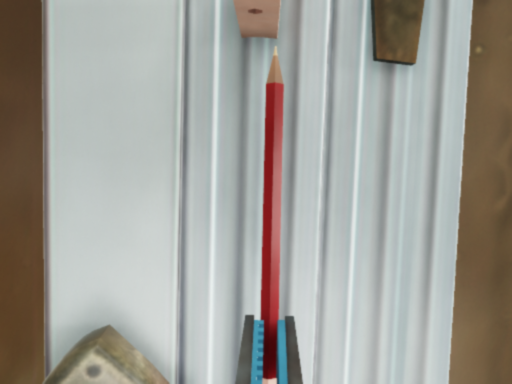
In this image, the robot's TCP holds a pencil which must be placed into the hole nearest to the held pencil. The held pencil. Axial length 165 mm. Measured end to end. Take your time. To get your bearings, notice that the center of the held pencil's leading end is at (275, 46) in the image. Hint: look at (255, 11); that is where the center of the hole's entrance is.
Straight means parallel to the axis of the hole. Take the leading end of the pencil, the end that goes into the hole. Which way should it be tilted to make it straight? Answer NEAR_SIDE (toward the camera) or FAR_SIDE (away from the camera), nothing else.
NEAR_SIDE
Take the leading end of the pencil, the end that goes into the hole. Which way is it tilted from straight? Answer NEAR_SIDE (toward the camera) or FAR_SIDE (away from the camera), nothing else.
FAR_SIDE
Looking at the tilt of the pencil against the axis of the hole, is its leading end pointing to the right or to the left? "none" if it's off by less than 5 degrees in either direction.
none
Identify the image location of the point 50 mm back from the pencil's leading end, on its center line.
(272, 169)
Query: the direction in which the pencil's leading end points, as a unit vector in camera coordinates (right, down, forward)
[0.02, -1.00, 0.03]
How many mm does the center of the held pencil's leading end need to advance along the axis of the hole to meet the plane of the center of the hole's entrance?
13.6 mm
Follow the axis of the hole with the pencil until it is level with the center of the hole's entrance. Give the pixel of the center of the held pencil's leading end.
(276, 11)
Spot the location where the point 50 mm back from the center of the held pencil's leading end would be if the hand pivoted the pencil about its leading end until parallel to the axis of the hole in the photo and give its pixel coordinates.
(270, 169)
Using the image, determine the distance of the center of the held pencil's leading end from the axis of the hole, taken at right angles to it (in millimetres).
8.8 mm
